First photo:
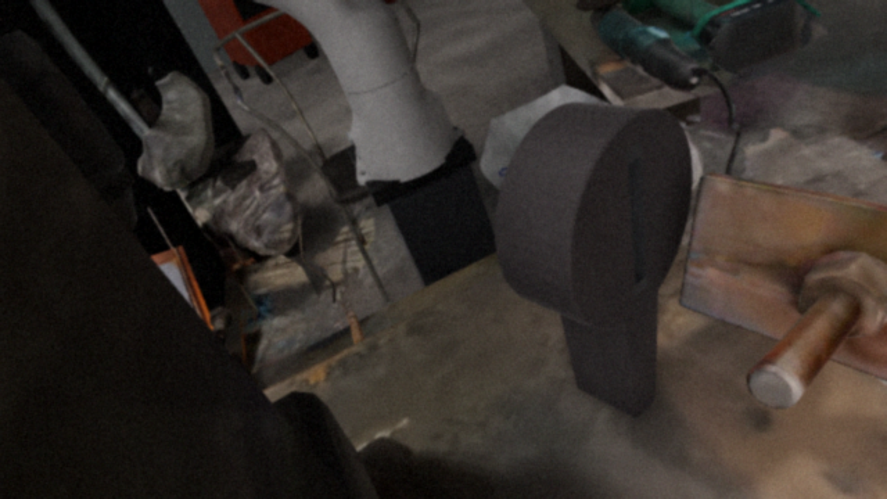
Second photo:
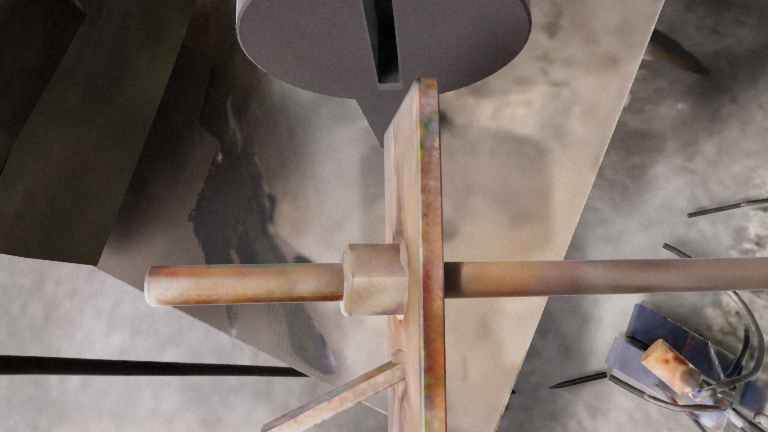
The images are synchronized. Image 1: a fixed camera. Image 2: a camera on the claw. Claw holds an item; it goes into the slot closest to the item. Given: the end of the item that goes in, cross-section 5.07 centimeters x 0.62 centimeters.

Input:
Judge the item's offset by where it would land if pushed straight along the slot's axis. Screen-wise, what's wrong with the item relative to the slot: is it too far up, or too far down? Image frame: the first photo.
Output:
It's too far down on the screen.

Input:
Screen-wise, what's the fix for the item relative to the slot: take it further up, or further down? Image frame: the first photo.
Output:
Take it further up on the screen.

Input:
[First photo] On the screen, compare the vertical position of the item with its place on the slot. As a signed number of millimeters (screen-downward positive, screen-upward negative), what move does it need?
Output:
-1 mm

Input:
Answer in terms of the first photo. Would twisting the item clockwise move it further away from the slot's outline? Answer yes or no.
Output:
Yes

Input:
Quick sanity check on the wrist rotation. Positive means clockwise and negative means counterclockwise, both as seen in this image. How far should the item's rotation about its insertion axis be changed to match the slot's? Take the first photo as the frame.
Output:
-13°

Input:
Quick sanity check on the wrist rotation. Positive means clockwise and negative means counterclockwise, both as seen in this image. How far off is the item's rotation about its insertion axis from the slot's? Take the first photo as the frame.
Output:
13°

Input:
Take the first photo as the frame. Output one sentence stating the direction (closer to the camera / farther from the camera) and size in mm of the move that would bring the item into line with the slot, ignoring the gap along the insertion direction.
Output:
Move it 9 mm closer to the camera.
